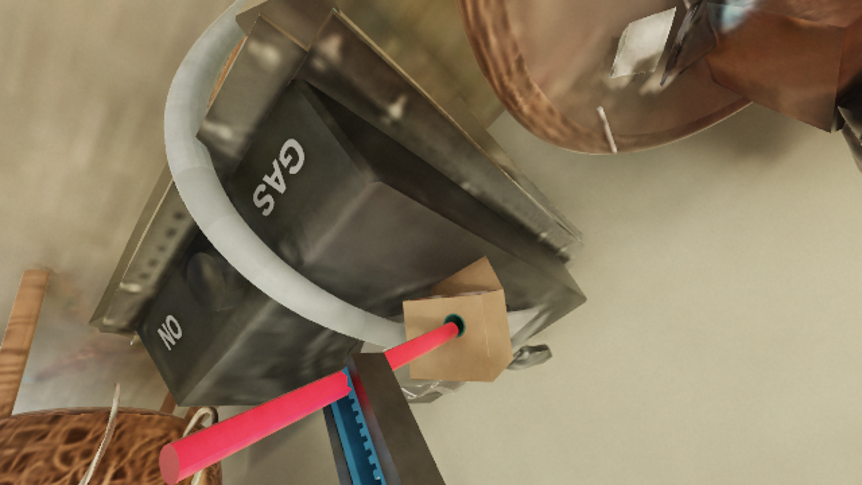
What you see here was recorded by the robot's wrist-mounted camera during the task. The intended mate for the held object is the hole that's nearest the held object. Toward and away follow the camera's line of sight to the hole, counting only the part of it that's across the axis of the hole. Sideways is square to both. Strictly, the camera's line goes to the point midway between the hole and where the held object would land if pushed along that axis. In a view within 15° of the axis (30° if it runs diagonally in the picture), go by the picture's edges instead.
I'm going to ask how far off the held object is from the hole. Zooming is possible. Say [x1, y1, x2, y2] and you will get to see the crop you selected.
[370, 280, 510, 420]
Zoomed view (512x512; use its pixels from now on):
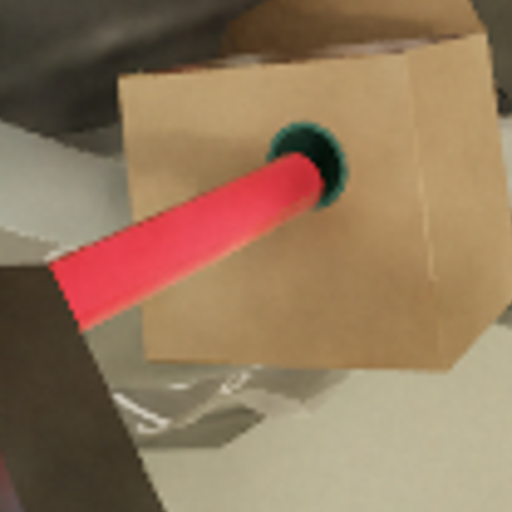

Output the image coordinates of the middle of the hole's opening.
(306, 165)

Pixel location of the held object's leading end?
(294, 183)

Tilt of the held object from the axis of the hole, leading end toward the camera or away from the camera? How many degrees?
0°

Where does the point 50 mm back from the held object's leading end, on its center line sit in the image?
(146, 254)

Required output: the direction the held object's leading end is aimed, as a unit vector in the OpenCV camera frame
[0.45, 0.06, 0.89]

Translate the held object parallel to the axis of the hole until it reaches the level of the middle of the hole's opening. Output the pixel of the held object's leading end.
(301, 180)

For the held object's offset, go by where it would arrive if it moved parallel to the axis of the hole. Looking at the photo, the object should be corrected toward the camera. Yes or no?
Yes

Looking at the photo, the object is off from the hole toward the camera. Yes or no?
No

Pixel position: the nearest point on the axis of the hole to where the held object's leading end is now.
(300, 168)
